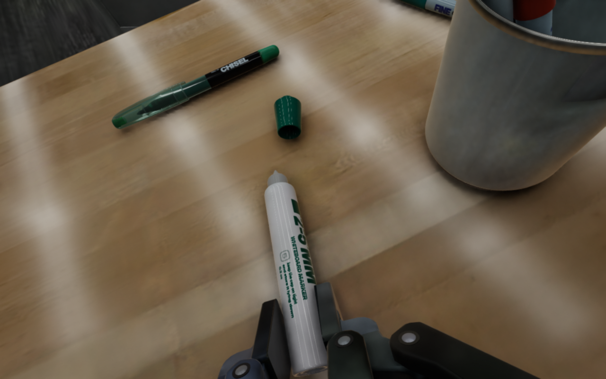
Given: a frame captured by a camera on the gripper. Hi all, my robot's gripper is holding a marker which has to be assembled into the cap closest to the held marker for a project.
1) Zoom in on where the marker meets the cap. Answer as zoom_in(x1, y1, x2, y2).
zoom_in(180, 90, 340, 250)
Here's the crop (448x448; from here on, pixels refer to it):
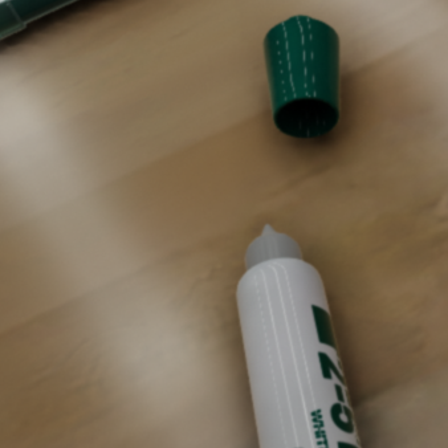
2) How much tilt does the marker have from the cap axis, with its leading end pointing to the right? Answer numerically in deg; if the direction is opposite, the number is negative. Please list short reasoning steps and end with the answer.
Leading end at (267, 226)
30 mm back along its center line: (290, 342)
If it were straight, that would be at (272, 355)
The difference has a component of 18.4 px to the right
At about 5.13 px/mm, that's 18.4 / 5.13 = 3.6 mm
Its back end leans asin(3.6 / 30) = 7° that way, so its leading end points to the left
So: -7
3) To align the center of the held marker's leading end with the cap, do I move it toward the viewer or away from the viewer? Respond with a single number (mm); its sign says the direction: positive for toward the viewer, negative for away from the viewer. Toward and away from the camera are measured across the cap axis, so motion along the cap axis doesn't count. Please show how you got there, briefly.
Leading end at (267, 226), cap at (306, 118)
Gap along the axis ≈ 26.3 mm
Pushed straight in, it lands at (263, 127)
Its miss has a component of 6.5 px away from the viewer
Scale that way ≈ 2.75 px/mm
Offset = 6.5 / 2.75 = 2.4 mm
So: +2.4
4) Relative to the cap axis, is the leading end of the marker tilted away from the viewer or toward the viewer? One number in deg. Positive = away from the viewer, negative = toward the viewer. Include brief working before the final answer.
If it were straight, the marker would be seen about 59° from end-on
It's seen about 50° from end-on
Its back end leans 59 - 50 = 9° toward the viewer, so its leading end points away from the viewer
So: +9
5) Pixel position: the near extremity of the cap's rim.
(306, 98)
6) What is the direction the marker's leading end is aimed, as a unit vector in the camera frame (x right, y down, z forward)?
[-0.20, -0.79, 0.59]
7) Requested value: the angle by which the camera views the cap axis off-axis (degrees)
52°
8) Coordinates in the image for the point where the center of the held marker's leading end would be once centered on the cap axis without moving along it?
(313, 217)
